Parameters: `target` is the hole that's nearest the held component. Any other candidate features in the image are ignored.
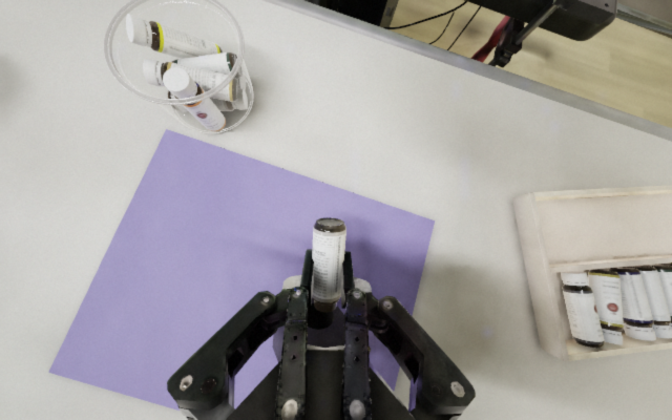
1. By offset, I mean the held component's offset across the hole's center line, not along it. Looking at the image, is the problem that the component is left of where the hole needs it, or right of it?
It's right of it.
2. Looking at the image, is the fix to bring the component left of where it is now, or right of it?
The fix is to bring it left.
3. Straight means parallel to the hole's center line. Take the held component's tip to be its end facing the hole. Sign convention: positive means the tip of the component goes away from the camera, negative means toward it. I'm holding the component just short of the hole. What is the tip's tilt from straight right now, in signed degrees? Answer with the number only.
-3
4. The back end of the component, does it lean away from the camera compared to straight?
Yes
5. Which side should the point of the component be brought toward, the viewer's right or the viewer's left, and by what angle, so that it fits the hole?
The viewer's left, 6°
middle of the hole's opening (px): (317, 315)
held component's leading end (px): (325, 304)
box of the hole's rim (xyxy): [300, 303, 334, 329]
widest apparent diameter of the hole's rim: 34 px
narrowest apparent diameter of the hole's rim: 26 px
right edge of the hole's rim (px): (334, 318)
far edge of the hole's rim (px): (319, 303)
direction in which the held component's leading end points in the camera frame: [-0.06, 0.97, 0.25]
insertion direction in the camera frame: [-0.16, 0.94, 0.31]
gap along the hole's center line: 11.7 mm
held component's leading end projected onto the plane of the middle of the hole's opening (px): (323, 316)
